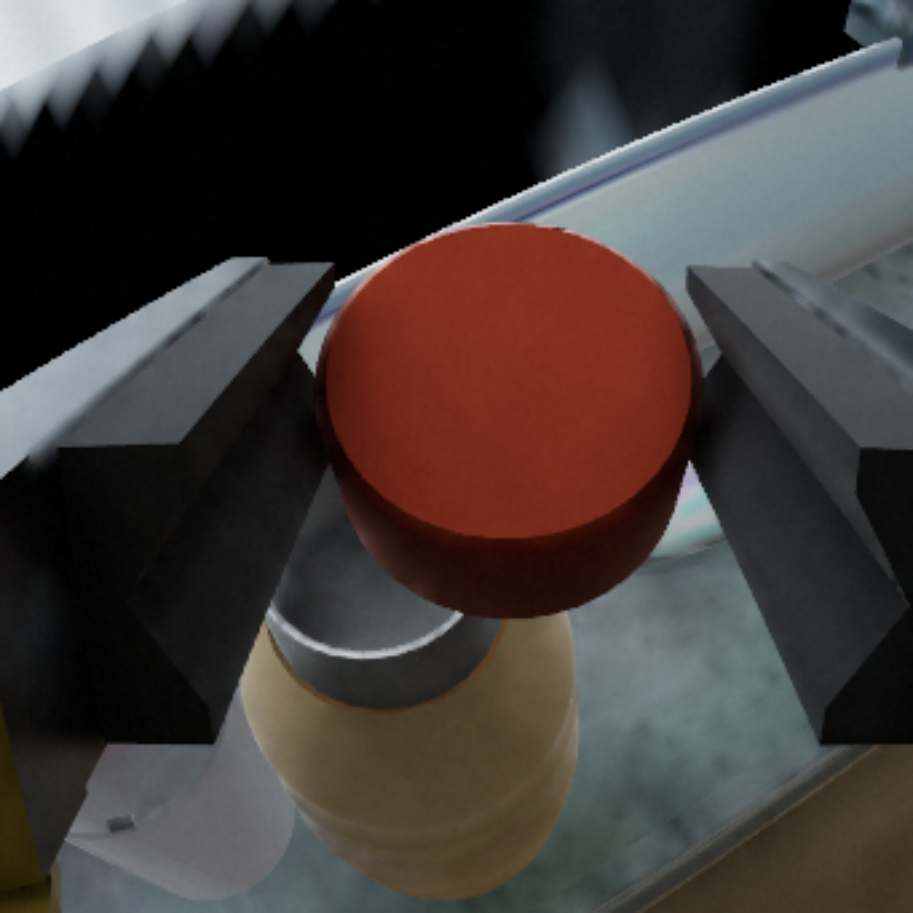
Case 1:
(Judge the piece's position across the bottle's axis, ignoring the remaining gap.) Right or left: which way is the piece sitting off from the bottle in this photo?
right
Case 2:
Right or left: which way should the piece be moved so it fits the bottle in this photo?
left
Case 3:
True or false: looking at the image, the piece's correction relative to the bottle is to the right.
False
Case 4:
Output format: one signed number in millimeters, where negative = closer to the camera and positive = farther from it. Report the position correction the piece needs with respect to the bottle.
6.2
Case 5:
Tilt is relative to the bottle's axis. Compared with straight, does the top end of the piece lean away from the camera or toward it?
toward
